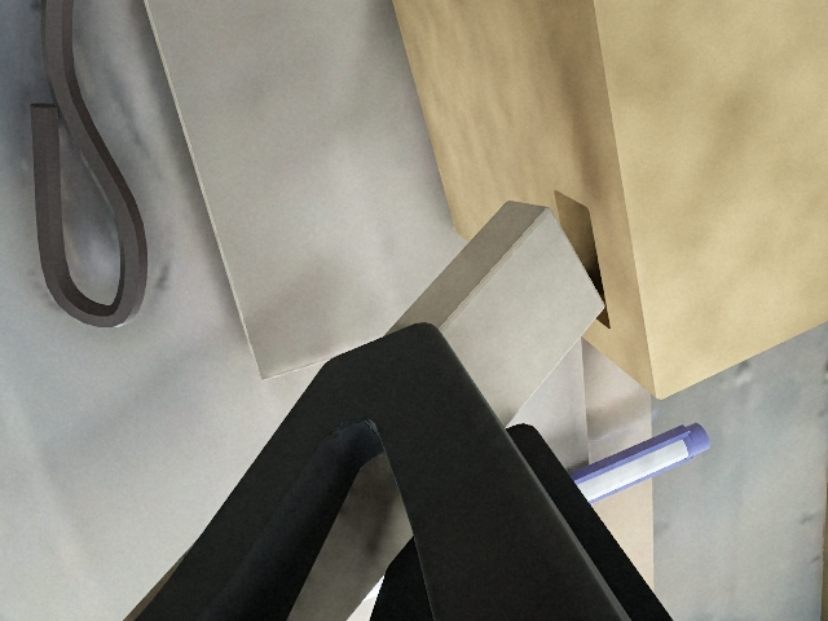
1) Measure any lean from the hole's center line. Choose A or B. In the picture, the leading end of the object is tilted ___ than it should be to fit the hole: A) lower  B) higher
B

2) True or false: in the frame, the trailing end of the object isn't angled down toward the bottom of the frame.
False

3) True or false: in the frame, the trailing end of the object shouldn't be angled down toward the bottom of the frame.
True

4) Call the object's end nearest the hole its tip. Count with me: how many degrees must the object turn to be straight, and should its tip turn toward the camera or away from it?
7 degrees, toward the camera.

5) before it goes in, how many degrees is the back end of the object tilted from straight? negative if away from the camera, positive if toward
+7°

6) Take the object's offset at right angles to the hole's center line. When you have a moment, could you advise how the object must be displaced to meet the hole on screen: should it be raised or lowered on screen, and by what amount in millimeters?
Lowered, 2 mm

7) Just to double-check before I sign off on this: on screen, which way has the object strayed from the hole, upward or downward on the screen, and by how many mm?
Upward, 2 mm

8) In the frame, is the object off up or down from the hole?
up

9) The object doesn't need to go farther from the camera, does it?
Yes, it does.

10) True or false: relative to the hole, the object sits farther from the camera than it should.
False

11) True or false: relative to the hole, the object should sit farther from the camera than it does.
True
